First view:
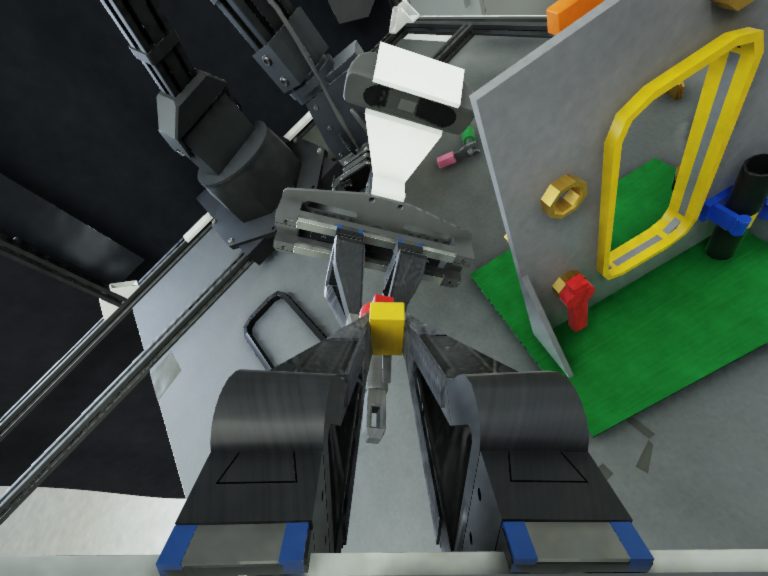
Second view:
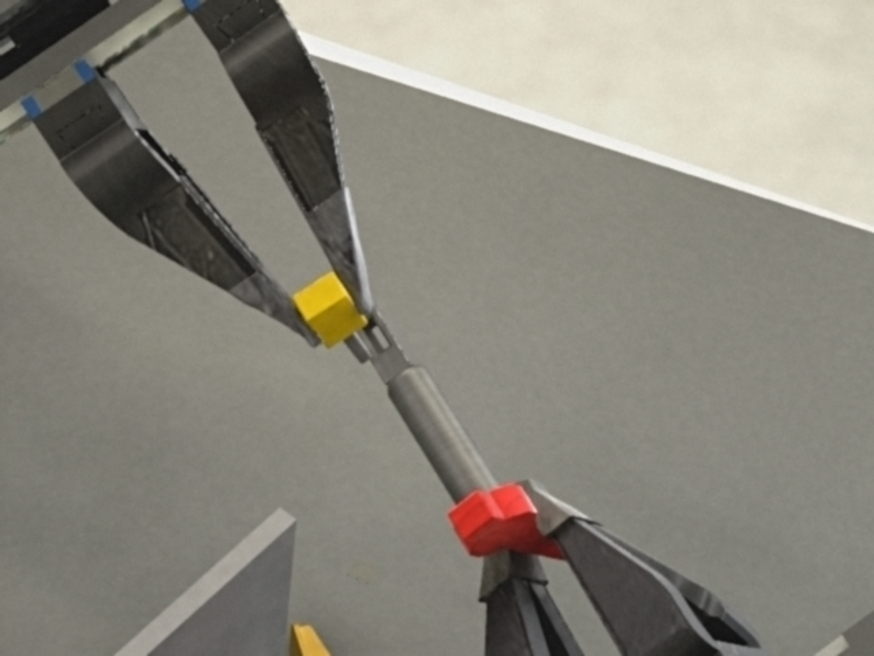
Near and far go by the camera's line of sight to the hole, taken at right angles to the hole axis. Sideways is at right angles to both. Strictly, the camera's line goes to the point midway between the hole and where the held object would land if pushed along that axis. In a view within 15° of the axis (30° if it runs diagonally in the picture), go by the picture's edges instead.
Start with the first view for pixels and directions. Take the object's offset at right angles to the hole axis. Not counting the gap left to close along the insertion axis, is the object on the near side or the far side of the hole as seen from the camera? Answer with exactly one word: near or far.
far
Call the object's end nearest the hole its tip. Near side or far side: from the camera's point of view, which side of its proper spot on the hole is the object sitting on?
Far side
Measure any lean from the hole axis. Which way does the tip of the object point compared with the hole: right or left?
Right
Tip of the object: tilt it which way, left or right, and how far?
13° to the left
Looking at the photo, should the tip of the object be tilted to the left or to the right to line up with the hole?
To the left.
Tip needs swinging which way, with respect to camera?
Toward the camera.
